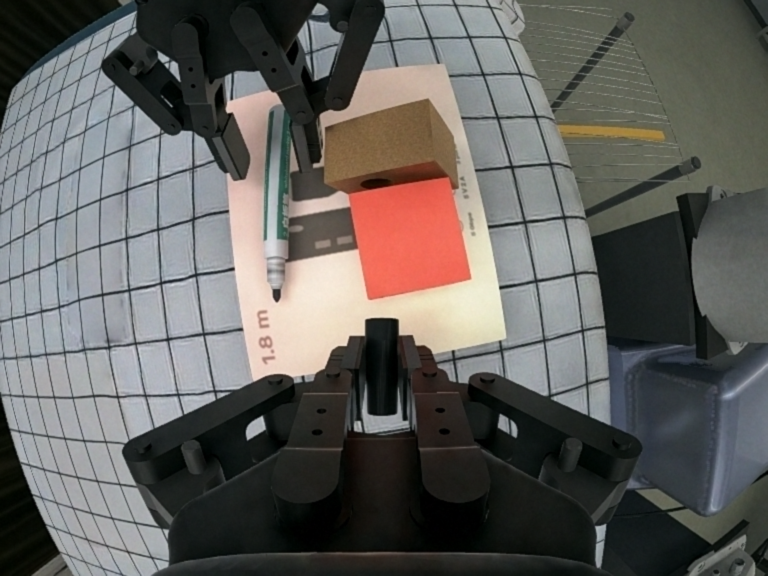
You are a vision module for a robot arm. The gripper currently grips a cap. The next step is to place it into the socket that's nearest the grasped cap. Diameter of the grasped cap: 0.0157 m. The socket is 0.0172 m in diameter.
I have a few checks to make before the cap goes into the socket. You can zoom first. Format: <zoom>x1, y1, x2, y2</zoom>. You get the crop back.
<zoom>200, 100, 630, 530</zoom>
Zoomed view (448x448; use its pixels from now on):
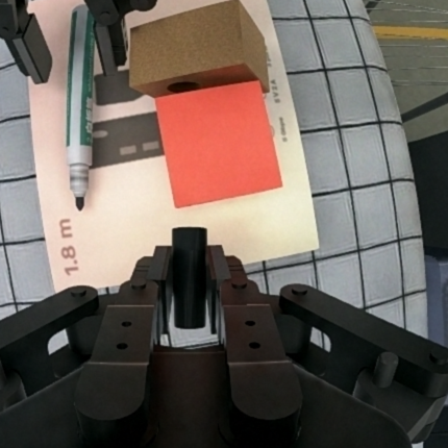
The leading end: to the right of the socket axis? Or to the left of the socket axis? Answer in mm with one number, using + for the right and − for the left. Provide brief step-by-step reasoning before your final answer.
Leading end at [189, 228], socket at [184, 87]
Gap along the axis ≈ 67.9 mm
Pushed straight in, it lands at [184, 80]
Its miss has a component of 0.0 px to the left
Scale that way ≈ 2.1 px/mm
Offset = 0.0 / 2.1 = 0.0 mm
Answer: 0.0
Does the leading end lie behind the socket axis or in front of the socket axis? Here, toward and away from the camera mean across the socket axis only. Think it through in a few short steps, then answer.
Leading end at [189, 228], socket at [184, 87]
Gap along the axis ≈ 67.9 mm
Pushed straight in, it lands at [184, 80]
Its miss has a component of 6.8 px toward the viewer
Scale that way ≈ 0.7 px/mm
Offset = 6.8 / 0.7 = 9.7 mm
Answer: In front
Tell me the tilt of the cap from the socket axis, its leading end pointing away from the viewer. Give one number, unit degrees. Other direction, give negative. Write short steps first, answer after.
Leading end at [189, 228]
30 mm back along its center line: [189, 296]
If it were straight, that would be at [191, 295]
The difference has a component of 2.7 px toward the viewer
At about 0.52 px/mm, that's 2.7 / 0.52 = 5.2 mm
Its rear end leans asin(5.2 / 30) = 10° that way, so its leading end points away from the viewer
Answer: 10
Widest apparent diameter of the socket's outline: 35 px
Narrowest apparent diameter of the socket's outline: 11 px
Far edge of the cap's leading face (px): [189, 230]
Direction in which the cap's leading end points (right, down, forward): [-0.01, -0.98, 0.21]
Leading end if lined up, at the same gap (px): [189, 227]
